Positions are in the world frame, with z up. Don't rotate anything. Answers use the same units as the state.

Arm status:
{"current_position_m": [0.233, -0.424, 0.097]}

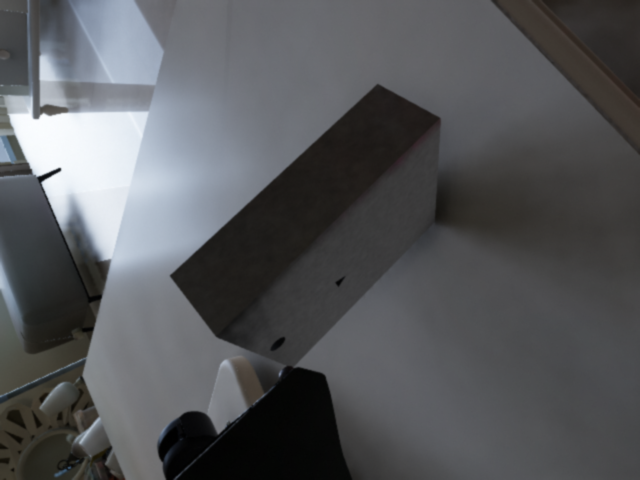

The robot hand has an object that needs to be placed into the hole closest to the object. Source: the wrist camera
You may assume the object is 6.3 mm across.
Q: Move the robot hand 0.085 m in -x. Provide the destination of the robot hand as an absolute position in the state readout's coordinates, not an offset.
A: [0.148, -0.424, 0.097]
